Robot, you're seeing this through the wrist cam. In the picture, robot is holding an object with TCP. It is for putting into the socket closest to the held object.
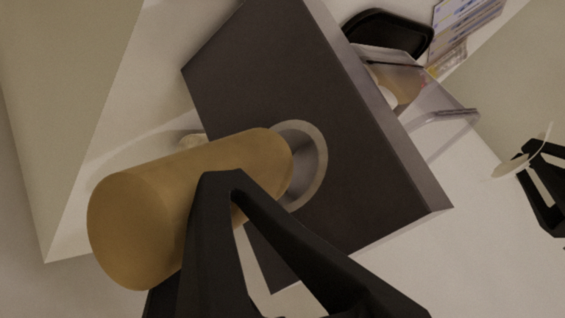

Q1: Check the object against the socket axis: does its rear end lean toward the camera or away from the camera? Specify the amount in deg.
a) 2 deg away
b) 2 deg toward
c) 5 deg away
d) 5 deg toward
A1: d
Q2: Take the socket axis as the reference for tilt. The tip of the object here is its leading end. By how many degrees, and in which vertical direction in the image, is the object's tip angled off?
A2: 18° up
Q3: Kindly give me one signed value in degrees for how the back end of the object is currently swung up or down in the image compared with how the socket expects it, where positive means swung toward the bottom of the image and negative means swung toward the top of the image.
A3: +18°
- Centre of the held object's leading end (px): [257, 168]
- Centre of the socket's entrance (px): [281, 168]
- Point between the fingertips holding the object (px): [198, 197]
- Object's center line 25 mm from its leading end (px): [223, 185]
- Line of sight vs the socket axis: 34 deg
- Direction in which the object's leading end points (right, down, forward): [0.48, -0.25, 0.84]
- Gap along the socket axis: 19 mm
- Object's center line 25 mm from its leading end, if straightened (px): [218, 165]
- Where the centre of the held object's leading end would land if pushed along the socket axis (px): [280, 170]
